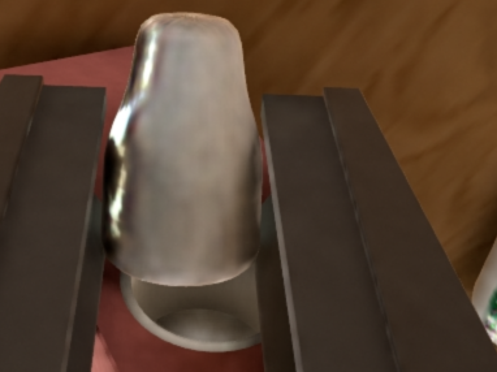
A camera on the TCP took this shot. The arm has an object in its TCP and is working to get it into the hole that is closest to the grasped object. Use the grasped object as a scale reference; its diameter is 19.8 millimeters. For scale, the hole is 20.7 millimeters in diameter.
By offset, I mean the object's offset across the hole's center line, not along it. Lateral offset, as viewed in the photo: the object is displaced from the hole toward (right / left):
Left
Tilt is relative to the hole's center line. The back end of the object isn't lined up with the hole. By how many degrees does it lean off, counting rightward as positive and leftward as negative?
-2°
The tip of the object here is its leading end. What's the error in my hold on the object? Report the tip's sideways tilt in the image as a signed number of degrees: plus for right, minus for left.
2°
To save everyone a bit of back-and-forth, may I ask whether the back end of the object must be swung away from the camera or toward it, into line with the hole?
Toward
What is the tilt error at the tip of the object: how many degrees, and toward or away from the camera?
22° toward the camera
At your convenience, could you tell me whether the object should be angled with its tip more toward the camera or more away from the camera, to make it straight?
Away
